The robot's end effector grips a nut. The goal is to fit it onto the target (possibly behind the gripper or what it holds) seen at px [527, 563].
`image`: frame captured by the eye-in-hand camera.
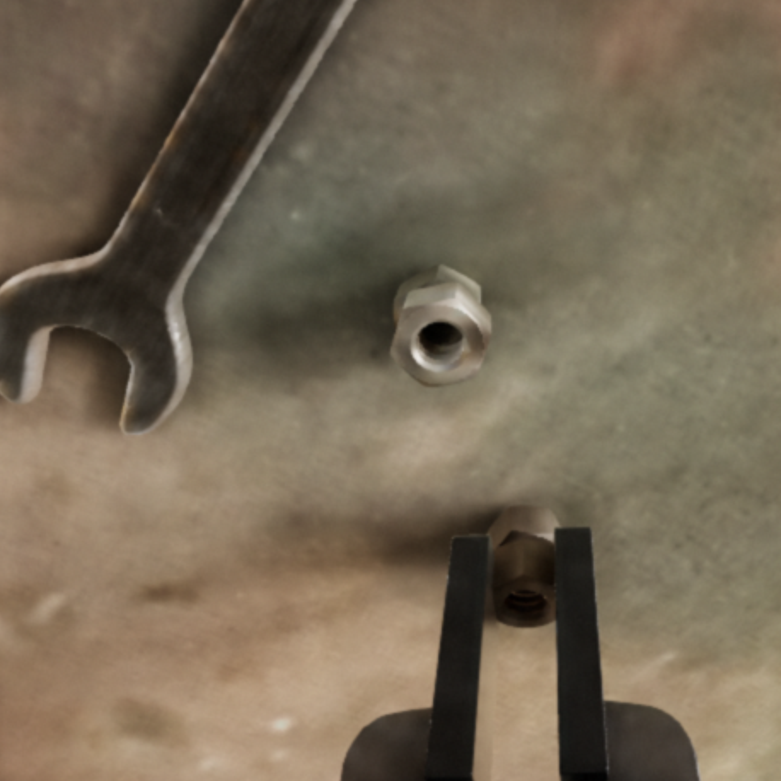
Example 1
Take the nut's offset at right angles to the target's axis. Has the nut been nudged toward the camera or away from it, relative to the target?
Toward it

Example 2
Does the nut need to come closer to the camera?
No.

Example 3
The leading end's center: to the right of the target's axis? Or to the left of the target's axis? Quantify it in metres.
left, 0.0002 m

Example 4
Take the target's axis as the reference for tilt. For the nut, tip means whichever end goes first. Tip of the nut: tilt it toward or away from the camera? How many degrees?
Away, 11°

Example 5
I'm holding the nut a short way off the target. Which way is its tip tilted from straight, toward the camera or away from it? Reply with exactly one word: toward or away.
toward

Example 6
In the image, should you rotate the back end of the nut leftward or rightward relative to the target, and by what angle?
Rightward, 4°

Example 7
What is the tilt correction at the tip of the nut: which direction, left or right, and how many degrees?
Left, 4°

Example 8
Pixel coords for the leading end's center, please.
[526, 563]

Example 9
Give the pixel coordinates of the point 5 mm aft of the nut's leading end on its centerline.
[525, 587]

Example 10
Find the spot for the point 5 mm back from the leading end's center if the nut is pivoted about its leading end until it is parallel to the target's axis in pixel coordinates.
[527, 583]

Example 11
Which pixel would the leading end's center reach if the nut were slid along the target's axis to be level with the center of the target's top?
[525, 550]

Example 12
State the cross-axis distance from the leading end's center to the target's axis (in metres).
0.0034 m
